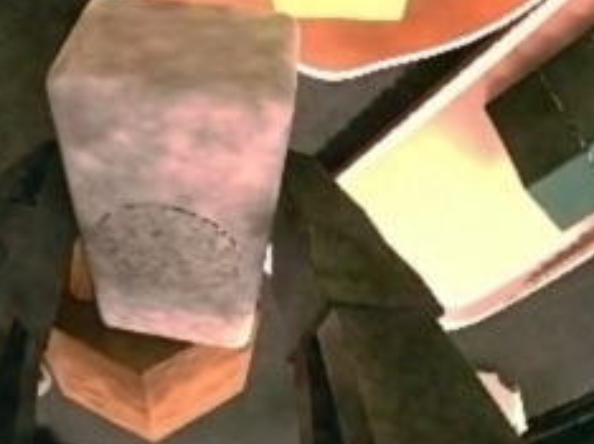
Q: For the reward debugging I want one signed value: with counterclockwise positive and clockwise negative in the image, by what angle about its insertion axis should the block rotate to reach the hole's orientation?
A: 13°
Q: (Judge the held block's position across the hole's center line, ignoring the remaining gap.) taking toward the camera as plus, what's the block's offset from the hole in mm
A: +11.9 mm
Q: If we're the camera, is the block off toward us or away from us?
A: toward us
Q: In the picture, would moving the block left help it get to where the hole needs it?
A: Yes
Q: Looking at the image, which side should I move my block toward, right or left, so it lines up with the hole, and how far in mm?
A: Left, 7.8 mm
